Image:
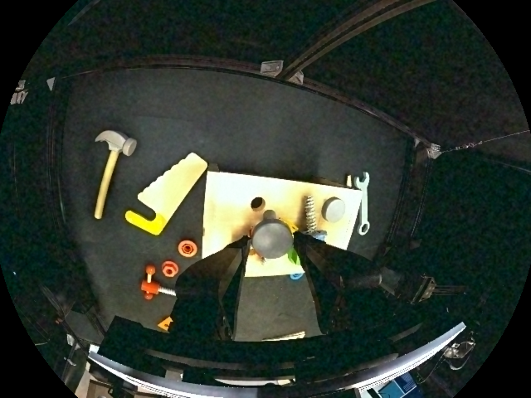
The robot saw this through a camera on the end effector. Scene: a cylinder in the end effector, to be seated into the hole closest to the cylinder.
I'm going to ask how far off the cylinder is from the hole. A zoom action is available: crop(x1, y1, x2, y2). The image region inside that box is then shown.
crop(220, 160, 320, 260)
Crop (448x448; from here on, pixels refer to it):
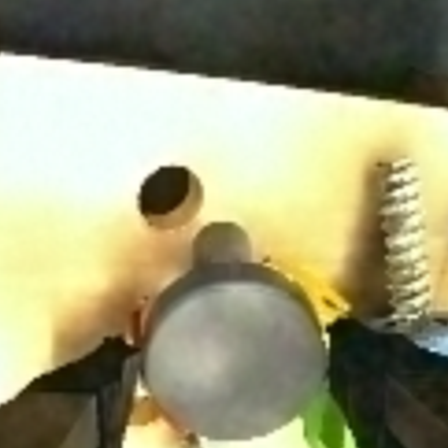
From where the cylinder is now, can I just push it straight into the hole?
Not yet. Tilt the cylinder's tail end 15.9 degrees right, pivoting on its leading end. Shift the cylinder 9.0 mm left and 9.8 mm up in the image. Then push it straight in.
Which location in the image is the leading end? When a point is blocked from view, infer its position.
(222, 248)
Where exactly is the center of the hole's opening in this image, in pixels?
(171, 197)
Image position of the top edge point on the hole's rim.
(171, 164)
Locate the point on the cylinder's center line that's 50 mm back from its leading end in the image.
(233, 355)
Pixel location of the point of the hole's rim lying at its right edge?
(204, 194)
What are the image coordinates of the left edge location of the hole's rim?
(138, 200)
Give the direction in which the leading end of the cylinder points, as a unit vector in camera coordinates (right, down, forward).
[-0.02, -0.30, 0.96]
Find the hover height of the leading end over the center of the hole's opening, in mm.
11.3 mm
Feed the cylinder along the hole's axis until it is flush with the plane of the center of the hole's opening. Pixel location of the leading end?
(207, 232)
